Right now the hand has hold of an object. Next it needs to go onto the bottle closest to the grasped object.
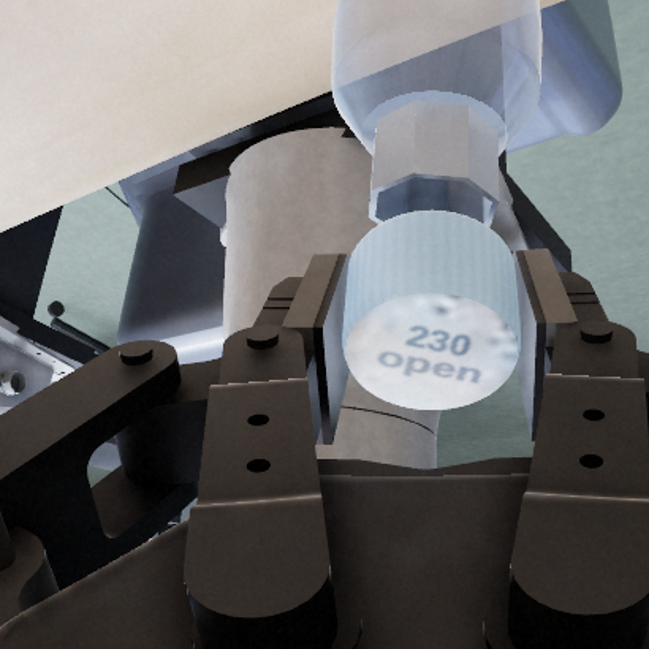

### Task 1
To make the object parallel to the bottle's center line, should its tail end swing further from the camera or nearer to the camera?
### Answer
Further
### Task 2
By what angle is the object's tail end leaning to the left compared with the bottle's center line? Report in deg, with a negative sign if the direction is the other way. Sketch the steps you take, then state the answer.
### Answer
Leading end at (431, 275)
20 mm back along its center line: (431, 347)
If it were straight, that would be at (429, 368)
The difference has a component of 1.8 px to the right
At about 5.37 px/mm, that's 1.8 / 5.37 = 0.3 mm
Its tail end leans asin(0.3 / 20) = 1° that way, so its leading end points to the left
So: -1
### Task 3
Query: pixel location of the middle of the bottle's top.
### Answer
(432, 209)
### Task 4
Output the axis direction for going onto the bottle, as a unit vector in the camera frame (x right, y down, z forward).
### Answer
[0.03, -0.85, 0.53]
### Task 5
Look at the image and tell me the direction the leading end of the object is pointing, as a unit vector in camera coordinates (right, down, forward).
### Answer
[0.01, -0.58, 0.81]
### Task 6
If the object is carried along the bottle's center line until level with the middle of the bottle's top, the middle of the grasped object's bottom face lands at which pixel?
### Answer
(433, 209)
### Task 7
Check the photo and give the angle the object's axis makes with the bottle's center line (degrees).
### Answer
22°
